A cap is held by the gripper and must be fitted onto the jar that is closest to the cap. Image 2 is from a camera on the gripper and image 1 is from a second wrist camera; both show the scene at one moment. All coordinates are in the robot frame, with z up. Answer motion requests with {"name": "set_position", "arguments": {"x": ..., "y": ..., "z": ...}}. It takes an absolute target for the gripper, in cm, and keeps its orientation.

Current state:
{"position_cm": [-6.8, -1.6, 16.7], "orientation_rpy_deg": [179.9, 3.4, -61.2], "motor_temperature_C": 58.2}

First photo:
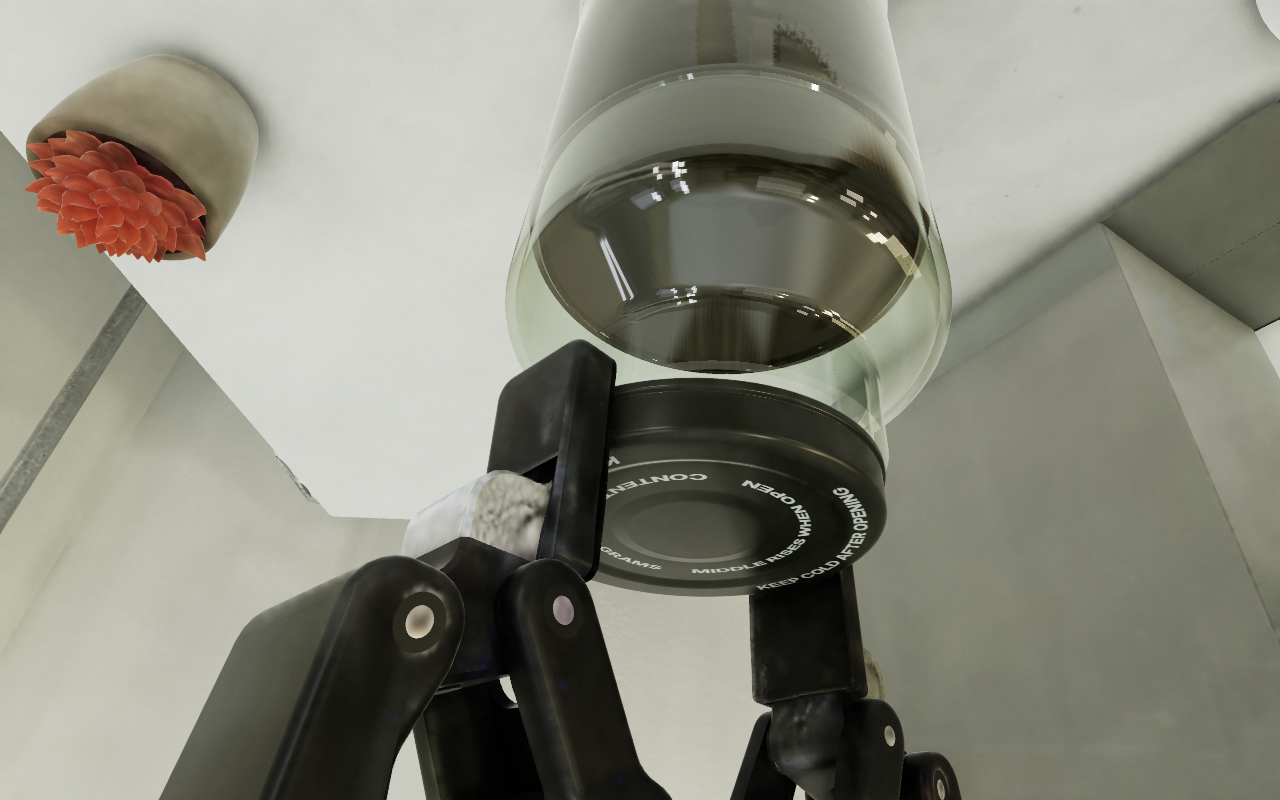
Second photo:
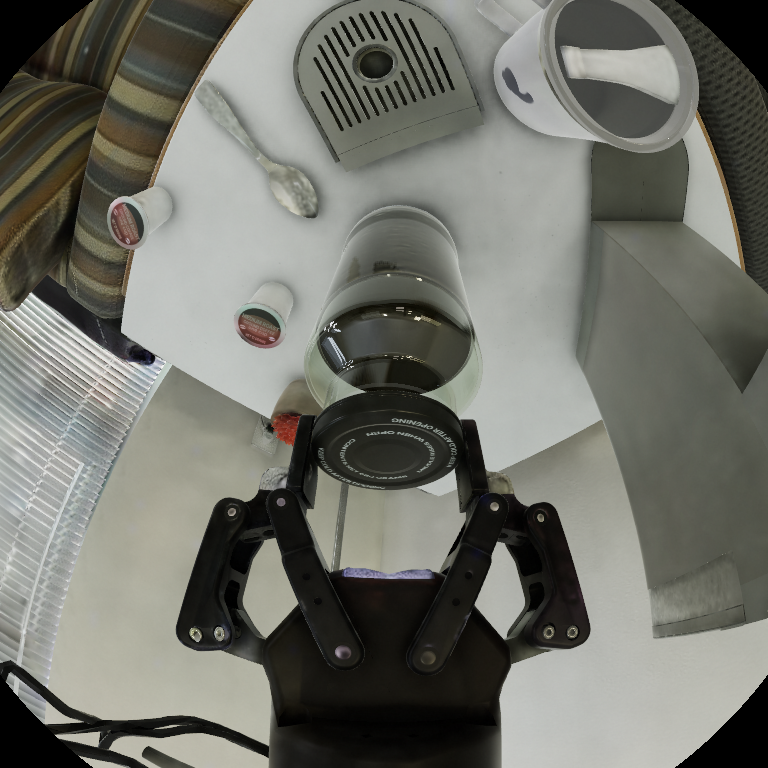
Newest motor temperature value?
58.2 C
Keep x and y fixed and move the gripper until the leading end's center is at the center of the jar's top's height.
{"name": "set_position", "arguments": {"x": -6.8, "y": -1.6, "z": 16.5}}
